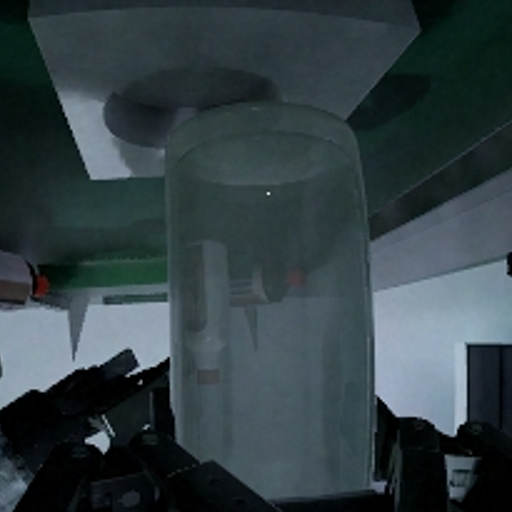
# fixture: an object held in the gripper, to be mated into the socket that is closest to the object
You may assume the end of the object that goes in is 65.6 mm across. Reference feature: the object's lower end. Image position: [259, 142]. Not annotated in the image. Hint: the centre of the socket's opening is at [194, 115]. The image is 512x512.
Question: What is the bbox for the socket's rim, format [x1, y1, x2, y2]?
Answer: [102, 67, 286, 149]
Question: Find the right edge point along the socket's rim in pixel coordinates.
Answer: [288, 108]
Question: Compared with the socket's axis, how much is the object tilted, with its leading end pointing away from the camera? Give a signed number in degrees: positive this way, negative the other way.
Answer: 0
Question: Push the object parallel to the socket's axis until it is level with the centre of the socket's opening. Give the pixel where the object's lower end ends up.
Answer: [254, 105]
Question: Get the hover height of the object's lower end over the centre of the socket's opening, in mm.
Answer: 14.6 mm
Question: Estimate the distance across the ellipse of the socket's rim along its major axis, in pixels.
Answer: 184 px
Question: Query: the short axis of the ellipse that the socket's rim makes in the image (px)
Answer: 82 px
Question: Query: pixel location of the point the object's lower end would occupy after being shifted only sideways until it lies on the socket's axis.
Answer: [197, 151]
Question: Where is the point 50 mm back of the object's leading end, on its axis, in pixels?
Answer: [269, 285]
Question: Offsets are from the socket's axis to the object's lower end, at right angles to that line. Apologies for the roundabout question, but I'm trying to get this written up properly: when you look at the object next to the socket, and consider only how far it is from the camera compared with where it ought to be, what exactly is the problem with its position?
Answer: It's too close to the camera
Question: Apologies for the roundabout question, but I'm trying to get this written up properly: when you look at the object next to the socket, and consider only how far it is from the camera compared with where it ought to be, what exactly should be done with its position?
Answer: Move it farther from the camera
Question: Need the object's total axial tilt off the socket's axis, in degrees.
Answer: 1°
